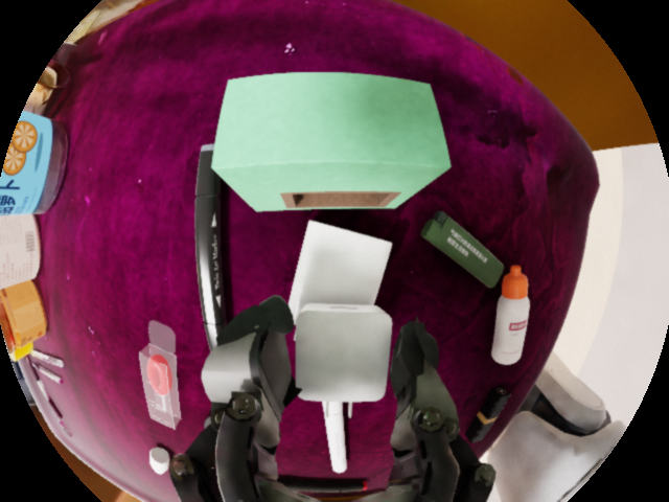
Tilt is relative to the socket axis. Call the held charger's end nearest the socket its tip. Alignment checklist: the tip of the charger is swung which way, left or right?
right

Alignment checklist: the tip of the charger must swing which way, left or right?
left

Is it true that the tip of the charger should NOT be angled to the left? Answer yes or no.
no
